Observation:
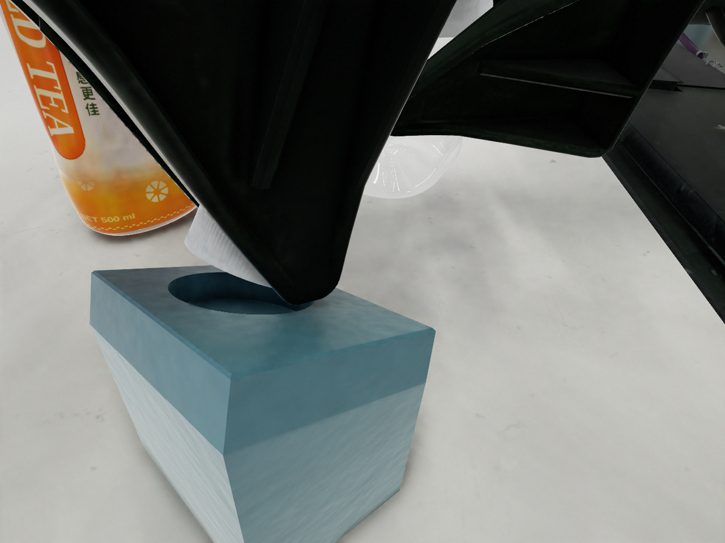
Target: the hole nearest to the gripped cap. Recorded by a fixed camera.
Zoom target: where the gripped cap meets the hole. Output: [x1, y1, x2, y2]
[100, 180, 340, 420]
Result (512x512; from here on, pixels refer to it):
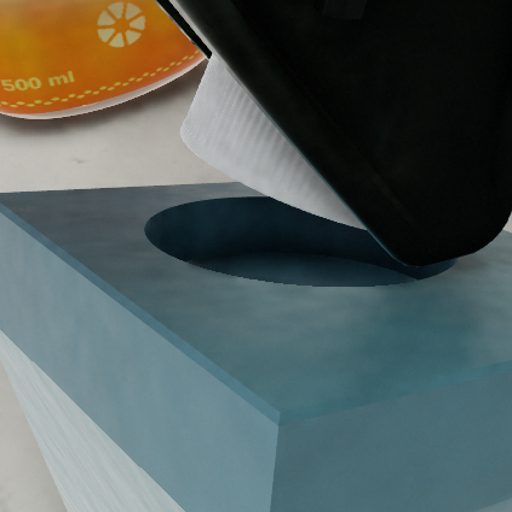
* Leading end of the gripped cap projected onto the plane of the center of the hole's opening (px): [306, 234]
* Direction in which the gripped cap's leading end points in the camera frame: [-0.41, 0.90, 0.14]
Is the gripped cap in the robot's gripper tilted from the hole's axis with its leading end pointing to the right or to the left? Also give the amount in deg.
16 degrees left
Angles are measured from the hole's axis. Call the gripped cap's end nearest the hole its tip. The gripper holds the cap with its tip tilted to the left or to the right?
The tip is tilted to the left.
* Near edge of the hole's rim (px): [302, 285]
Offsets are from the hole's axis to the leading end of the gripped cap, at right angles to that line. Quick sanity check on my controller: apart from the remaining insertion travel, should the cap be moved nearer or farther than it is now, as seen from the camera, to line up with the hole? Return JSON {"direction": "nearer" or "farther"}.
{"direction": "nearer"}
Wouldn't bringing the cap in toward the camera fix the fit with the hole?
Yes
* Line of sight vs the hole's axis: 74 degrees
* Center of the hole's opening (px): [307, 236]
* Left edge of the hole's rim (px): [146, 222]
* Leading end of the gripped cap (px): [312, 178]
